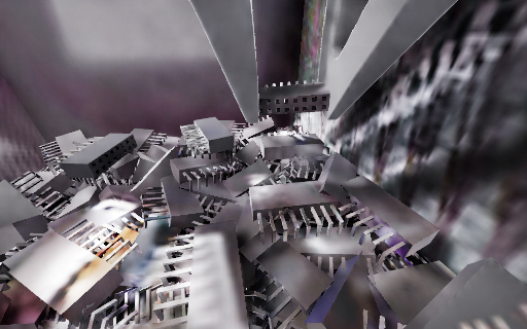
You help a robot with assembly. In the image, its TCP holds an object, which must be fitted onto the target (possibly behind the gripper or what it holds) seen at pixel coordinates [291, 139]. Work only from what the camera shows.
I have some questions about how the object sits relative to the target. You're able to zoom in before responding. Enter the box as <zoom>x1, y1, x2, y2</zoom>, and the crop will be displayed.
<zoom>210, 60, 340, 190</zoom>
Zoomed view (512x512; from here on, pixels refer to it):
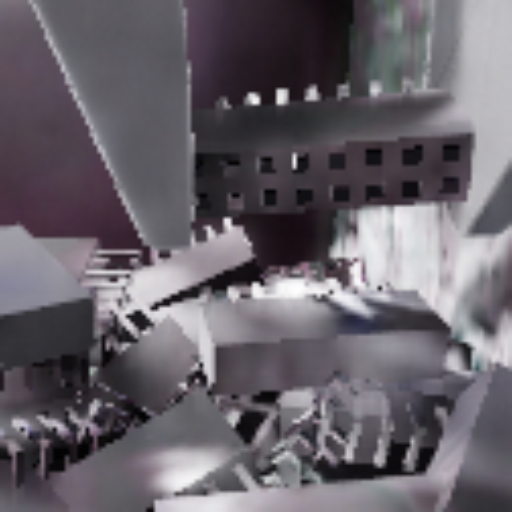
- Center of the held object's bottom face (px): (326, 168)
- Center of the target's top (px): (321, 314)
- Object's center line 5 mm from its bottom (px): (323, 106)
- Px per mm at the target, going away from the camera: 4.9
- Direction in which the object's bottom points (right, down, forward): [0.15, 0.74, 0.65]
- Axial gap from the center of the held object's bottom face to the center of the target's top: 12.9 mm
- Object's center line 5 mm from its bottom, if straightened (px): (331, 102)
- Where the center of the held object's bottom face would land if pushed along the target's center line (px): (315, 314)
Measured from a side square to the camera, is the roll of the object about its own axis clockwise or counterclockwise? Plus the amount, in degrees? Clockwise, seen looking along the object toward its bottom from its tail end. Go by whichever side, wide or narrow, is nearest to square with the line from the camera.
4 degrees clockwise
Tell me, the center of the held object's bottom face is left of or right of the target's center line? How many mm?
0.5 mm left
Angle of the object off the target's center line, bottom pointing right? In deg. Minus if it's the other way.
+7
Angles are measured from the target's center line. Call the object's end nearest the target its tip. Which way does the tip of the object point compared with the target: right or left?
Right
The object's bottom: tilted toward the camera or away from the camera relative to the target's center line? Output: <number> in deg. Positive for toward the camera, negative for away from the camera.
-10
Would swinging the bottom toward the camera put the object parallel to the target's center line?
Yes
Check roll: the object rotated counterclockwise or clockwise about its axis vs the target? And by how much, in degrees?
18 degrees clockwise
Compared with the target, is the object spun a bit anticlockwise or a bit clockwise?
clockwise
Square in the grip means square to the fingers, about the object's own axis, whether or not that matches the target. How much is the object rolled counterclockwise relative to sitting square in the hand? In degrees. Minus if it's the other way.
-12
